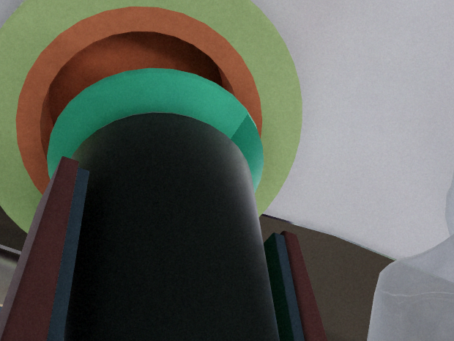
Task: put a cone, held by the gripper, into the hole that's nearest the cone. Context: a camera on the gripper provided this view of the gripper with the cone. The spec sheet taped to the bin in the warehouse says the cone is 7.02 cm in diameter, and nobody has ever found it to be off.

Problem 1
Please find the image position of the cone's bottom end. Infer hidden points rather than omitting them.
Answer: [156, 163]
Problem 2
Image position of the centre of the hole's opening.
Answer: [142, 131]
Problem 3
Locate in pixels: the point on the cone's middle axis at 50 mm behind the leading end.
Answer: [158, 285]
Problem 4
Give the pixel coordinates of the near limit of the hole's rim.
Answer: [125, 32]
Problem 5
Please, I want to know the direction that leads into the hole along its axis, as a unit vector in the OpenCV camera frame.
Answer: [-0.12, -0.37, 0.92]
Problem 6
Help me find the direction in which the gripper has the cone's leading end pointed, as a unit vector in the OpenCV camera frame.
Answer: [-0.05, -0.57, 0.82]
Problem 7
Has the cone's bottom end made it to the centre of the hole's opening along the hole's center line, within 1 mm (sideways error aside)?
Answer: no
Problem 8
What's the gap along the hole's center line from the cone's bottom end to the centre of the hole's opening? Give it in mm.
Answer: 17.5 mm
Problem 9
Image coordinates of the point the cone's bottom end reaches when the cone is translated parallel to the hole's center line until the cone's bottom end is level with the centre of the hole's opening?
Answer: [152, 142]
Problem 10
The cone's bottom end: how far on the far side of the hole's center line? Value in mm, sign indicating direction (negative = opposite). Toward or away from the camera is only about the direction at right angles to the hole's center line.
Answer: 4.6
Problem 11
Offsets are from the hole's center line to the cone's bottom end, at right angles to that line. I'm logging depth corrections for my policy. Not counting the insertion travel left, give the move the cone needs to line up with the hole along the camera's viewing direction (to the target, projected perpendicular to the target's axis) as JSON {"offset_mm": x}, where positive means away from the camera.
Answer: {"offset_mm": -4.6}
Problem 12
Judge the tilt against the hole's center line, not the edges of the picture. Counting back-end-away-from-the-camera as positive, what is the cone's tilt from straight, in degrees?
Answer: 13 degrees
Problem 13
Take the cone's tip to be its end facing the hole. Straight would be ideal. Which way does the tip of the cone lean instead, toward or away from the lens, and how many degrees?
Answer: Toward the lens, 13°
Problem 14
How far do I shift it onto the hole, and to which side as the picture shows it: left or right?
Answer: 2.9 mm to the left
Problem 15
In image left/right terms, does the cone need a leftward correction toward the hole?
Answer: Yes
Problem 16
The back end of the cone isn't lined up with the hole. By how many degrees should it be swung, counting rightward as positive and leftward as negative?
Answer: +6°
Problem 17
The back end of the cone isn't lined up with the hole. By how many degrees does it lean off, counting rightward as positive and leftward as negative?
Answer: -6°
